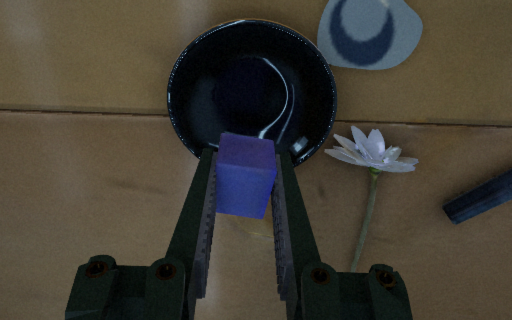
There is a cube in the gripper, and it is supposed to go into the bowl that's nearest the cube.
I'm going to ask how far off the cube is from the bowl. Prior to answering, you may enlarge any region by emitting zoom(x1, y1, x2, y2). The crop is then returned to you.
zoom(100, 0, 410, 310)
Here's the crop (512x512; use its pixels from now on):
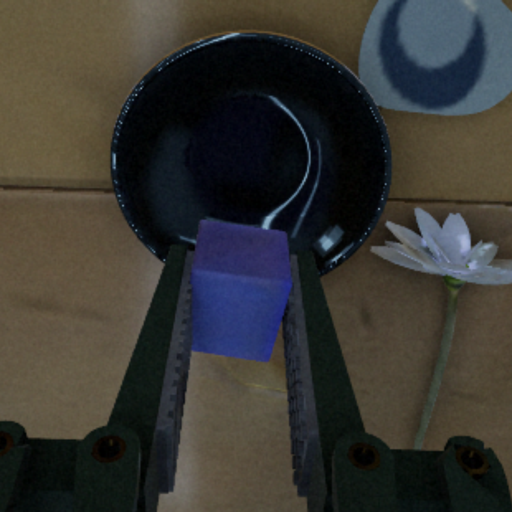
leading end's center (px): x=235, y=262
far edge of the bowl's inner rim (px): x=252, y=289
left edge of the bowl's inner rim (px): x=118, y=181
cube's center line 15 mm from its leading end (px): x=234, y=288
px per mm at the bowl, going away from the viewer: 2.6
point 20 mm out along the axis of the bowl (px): x=253, y=206
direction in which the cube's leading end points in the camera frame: [-0.01, -0.54, 0.84]
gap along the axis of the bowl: 29.4 mm
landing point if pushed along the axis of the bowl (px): x=236, y=219
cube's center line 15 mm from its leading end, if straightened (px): x=234, y=288
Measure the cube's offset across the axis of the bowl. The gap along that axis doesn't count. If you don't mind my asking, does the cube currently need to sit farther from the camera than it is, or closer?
closer
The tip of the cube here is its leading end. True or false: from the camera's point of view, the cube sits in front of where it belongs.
False
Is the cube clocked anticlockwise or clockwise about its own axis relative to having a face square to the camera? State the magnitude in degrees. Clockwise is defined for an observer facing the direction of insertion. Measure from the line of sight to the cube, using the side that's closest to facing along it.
9.3° clockwise
